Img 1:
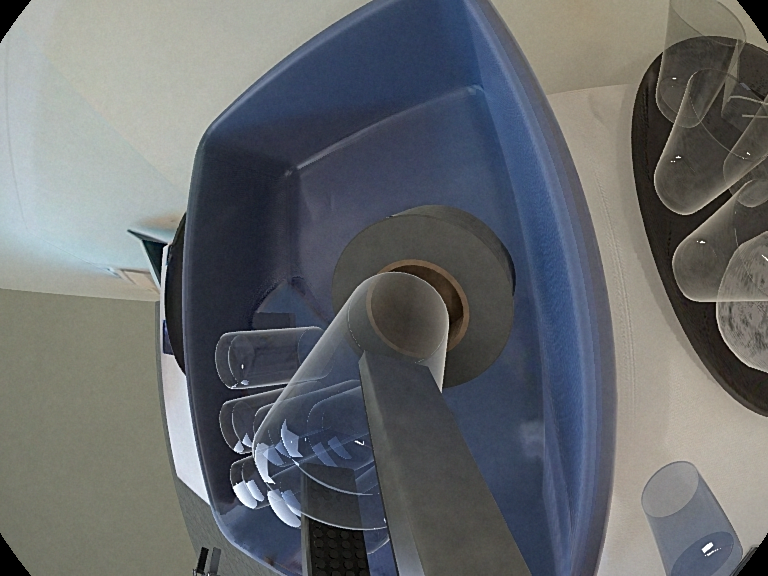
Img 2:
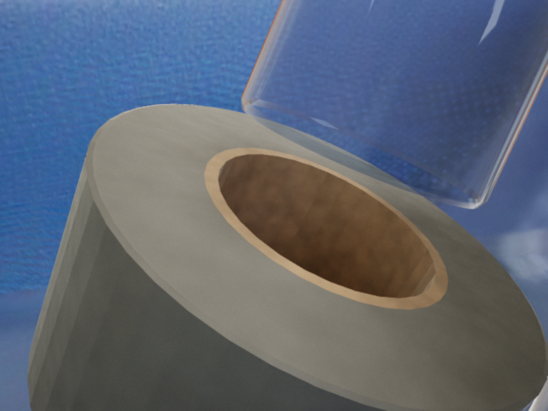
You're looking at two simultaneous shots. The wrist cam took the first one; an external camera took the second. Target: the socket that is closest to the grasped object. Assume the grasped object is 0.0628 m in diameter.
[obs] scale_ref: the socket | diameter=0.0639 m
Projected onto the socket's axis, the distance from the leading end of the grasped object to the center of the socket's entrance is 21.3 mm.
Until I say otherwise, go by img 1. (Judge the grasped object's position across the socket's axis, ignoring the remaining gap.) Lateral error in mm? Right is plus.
-5.9 mm
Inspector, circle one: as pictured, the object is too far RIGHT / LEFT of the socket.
Left
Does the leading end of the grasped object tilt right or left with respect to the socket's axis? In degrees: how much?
left, 10 degrees
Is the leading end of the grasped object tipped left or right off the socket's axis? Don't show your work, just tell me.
left
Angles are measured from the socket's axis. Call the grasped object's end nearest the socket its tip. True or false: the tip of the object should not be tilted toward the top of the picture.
False
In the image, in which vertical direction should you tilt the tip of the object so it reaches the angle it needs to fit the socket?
Up
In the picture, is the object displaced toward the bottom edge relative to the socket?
No
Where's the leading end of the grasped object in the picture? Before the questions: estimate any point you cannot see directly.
[396, 321]
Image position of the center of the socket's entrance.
[415, 311]
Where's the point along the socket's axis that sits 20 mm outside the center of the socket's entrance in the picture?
[406, 325]
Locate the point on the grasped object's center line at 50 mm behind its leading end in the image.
[380, 364]
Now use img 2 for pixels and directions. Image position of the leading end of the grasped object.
[358, 152]
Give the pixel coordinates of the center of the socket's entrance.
[329, 216]
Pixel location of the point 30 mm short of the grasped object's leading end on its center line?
[411, 32]
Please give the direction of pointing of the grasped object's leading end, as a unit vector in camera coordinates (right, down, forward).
[-0.37, 0.89, 0.26]
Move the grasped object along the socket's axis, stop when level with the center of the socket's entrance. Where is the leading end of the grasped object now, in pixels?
[321, 222]
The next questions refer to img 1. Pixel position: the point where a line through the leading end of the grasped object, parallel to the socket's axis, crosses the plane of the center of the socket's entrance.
[407, 307]
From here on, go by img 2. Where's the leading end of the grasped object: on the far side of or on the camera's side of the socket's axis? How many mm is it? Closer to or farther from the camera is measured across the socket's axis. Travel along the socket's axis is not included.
camera's side, 6.1 mm
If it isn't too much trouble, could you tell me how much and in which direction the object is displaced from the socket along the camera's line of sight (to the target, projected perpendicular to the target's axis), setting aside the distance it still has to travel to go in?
6.1 mm toward the camera
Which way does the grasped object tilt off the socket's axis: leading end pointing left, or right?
right
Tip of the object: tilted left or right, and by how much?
Right by 5°
